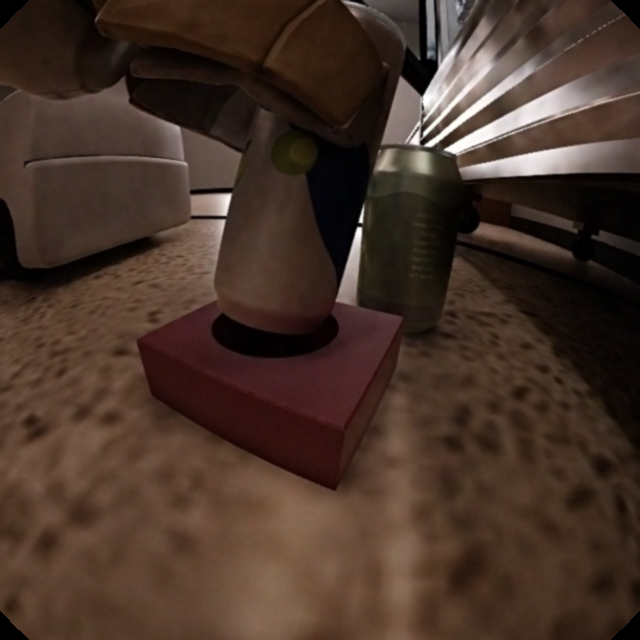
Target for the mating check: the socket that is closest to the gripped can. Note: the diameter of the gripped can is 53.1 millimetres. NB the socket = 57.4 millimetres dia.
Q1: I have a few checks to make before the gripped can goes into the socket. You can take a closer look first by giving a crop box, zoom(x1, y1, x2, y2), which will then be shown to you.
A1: zoom(90, 120, 410, 440)
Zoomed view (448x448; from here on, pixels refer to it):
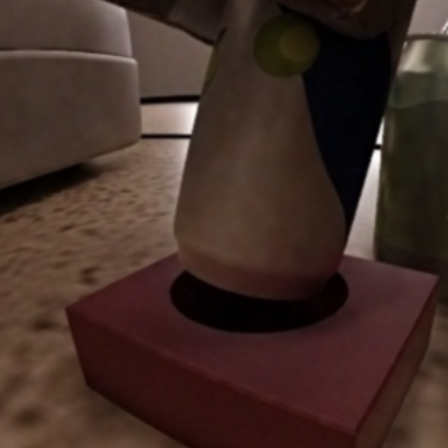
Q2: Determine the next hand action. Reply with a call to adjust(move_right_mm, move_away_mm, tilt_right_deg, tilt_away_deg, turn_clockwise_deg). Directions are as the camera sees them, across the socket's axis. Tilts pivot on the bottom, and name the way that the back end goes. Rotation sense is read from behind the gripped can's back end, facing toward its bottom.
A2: adjust(2.3, -0.6, -13, -4, 0)
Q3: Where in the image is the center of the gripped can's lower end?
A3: [251, 268]
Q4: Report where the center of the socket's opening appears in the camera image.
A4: [259, 284]
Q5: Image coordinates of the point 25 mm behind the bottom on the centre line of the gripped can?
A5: [269, 192]
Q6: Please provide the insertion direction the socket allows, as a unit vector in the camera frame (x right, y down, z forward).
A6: [-0.05, 0.90, 0.43]
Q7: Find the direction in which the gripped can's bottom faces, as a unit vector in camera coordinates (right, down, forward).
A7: [-0.26, 0.91, 0.31]
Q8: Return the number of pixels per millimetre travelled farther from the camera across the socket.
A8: 1.4
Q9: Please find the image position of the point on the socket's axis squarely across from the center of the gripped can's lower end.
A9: [258, 269]
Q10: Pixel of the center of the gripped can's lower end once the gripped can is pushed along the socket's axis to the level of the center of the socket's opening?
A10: [251, 284]
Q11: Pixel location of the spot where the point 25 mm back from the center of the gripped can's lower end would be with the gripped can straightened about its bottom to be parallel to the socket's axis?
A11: [250, 191]
